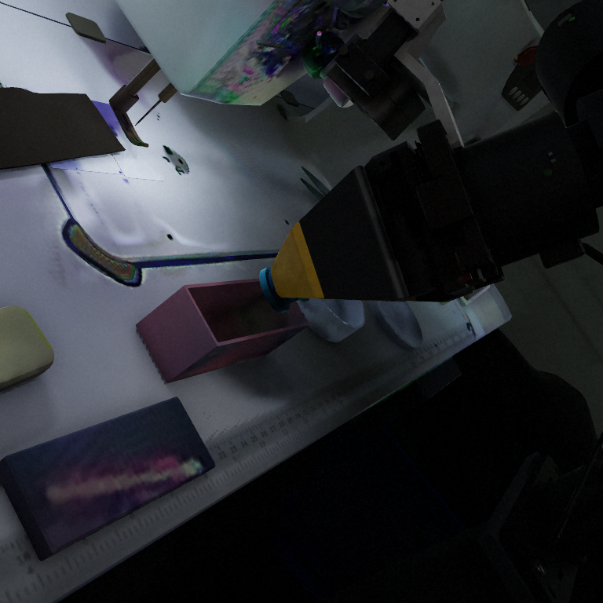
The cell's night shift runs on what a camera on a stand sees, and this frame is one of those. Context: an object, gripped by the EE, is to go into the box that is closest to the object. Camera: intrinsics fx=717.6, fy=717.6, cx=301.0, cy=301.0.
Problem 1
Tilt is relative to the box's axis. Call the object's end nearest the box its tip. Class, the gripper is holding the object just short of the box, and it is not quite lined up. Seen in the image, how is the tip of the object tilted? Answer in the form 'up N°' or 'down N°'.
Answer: up 11°
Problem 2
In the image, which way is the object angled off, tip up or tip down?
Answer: Tip up
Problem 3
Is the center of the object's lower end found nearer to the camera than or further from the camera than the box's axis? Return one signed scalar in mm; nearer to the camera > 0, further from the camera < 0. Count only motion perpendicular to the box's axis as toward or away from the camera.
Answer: 2
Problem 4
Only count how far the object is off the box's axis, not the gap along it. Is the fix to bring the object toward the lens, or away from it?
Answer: Away from the lens, 2 mm.
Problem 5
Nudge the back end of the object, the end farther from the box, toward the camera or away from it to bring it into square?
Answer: Toward the camera
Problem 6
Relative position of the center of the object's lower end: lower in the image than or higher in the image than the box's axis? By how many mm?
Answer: Higher, 1 mm
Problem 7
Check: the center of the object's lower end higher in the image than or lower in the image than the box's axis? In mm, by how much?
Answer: Higher, 1 mm
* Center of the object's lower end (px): [272, 291]
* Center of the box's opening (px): [253, 307]
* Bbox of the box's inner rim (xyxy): [187, 278, 307, 342]
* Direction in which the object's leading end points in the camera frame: [-0.86, 0.40, 0.33]
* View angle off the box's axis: 62 degrees
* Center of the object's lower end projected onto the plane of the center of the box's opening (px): [251, 307]
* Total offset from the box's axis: 2 mm
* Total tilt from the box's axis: 12 degrees
